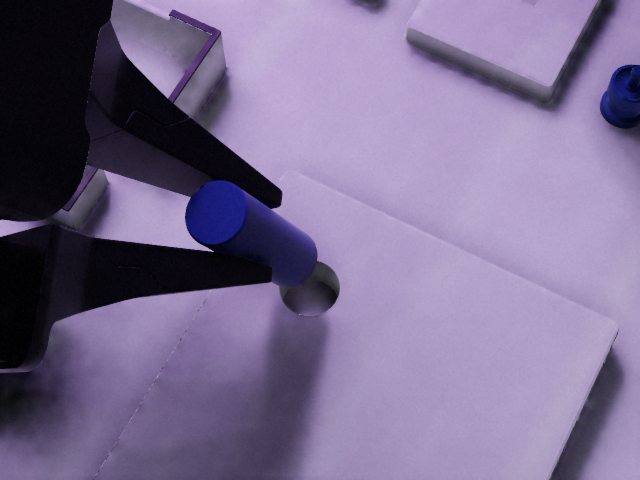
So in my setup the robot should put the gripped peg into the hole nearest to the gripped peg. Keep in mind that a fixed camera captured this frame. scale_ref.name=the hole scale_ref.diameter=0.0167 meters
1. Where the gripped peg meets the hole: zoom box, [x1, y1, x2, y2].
[160, 100, 410, 350]
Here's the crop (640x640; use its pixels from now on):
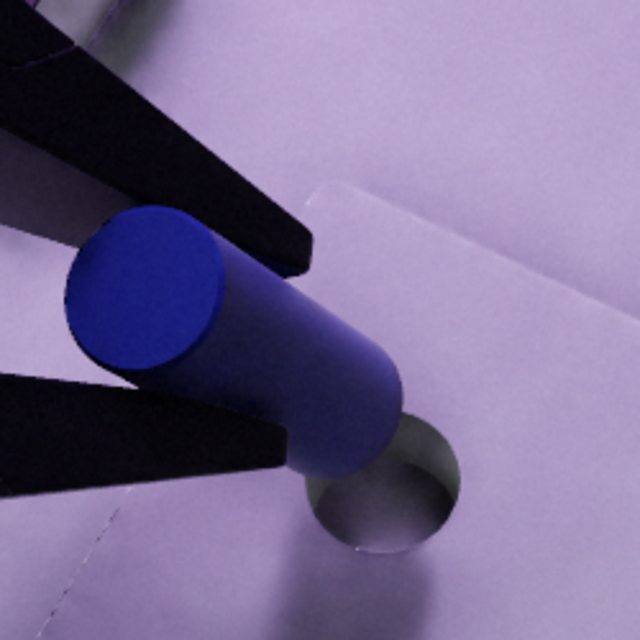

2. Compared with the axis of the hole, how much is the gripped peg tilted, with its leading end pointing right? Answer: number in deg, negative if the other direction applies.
19

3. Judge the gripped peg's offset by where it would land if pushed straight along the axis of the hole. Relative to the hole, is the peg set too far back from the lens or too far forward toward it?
Too far back from the lens, 2 mm.

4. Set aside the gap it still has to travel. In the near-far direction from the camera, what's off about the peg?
It's too far from the camera.

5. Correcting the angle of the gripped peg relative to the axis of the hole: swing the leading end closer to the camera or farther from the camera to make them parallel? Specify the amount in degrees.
closer, 10 degrees

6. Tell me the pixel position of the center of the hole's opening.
x=382, y=480

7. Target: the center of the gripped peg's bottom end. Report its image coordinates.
x=333, y=405

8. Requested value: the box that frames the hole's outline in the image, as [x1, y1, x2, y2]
[306, 410, 459, 551]

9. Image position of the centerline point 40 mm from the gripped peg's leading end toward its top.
x=181, y=313

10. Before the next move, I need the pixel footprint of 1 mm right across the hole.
9.1

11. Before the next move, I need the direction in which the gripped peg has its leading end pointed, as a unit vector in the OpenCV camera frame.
[0.33, 0.23, 0.91]

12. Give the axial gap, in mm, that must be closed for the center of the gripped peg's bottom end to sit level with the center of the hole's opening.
16 mm

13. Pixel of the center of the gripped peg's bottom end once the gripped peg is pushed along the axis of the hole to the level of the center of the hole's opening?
x=338, y=466

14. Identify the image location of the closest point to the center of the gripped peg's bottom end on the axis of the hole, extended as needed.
x=379, y=420

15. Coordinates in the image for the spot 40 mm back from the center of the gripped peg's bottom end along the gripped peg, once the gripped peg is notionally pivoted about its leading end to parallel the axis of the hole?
x=317, y=230

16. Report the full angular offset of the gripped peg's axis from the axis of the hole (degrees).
22 degrees

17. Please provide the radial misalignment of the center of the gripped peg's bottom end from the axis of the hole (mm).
5 mm
